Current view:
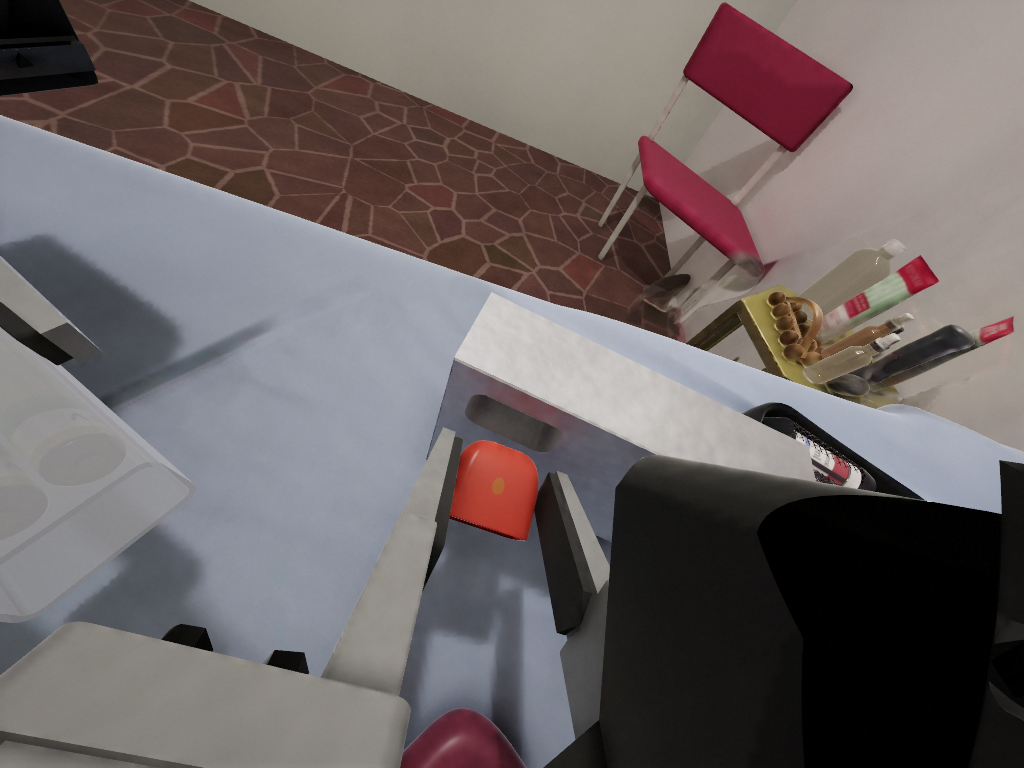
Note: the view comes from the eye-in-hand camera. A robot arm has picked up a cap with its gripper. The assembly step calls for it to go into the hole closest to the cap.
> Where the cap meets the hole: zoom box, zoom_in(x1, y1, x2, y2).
zoom_in(410, 350, 640, 580)
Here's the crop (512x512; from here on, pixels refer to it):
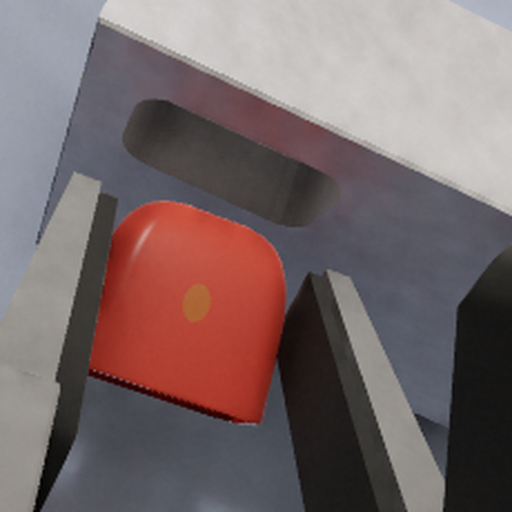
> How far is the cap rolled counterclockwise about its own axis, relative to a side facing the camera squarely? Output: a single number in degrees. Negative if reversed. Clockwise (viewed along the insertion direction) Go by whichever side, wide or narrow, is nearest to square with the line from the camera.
-12
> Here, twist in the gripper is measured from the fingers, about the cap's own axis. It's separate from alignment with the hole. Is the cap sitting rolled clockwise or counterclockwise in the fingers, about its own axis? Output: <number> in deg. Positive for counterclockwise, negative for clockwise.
2
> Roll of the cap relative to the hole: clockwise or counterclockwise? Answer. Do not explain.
Clockwise
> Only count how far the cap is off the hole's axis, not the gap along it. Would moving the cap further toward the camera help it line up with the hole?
Yes
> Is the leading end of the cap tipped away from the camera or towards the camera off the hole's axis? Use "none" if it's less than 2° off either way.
Towards
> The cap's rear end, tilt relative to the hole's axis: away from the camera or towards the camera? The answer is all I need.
Away
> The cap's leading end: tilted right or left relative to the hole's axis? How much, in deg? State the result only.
Left, 4°
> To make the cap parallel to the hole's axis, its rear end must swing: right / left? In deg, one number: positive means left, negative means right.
4
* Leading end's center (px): (208, 220)
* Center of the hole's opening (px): (227, 167)
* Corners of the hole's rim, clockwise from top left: (141, 88), (355, 186), (300, 235), (115, 150)
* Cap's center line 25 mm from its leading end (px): (157, 391)
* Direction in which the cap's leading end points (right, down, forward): [0.27, -0.85, 0.44]
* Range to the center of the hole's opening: 11.7 cm
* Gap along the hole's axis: 7.2 mm
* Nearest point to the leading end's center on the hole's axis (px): (212, 208)
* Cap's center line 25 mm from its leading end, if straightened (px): (147, 383)
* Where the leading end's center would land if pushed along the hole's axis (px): (223, 180)
